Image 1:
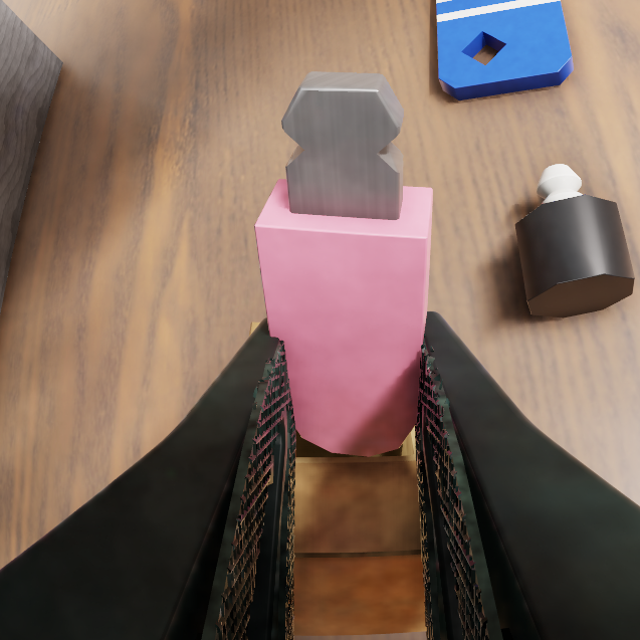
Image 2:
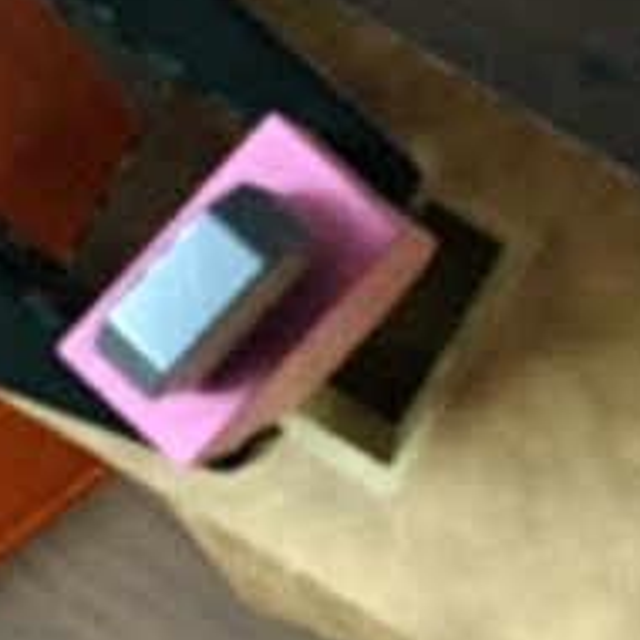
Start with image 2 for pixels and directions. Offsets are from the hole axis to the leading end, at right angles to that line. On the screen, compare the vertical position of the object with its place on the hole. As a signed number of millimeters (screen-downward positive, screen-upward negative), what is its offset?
-3.4 mm

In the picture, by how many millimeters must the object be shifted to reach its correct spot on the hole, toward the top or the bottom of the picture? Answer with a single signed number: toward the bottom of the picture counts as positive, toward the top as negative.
+3.4 mm

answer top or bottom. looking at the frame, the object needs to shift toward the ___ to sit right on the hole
bottom

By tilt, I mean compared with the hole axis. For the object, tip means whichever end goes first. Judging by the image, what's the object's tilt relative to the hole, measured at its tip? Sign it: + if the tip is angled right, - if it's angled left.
3°

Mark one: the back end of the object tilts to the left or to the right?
left

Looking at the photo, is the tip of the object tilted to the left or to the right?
To the right.

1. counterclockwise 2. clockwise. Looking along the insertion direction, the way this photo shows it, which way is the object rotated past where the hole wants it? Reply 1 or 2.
2

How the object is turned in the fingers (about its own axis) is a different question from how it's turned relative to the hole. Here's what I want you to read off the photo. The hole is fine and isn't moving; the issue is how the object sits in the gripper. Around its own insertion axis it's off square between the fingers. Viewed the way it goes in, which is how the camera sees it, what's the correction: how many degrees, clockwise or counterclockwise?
10 degrees counterclockwise

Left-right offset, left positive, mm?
6.2 mm

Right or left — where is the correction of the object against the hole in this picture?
Right

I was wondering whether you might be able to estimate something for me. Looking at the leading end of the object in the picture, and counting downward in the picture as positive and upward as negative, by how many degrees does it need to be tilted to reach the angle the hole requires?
-6°

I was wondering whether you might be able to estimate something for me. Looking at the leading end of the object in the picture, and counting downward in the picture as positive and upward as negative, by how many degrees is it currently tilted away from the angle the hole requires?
+6°

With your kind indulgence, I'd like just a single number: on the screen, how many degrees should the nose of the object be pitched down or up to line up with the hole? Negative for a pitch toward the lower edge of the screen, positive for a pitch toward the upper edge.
+6°
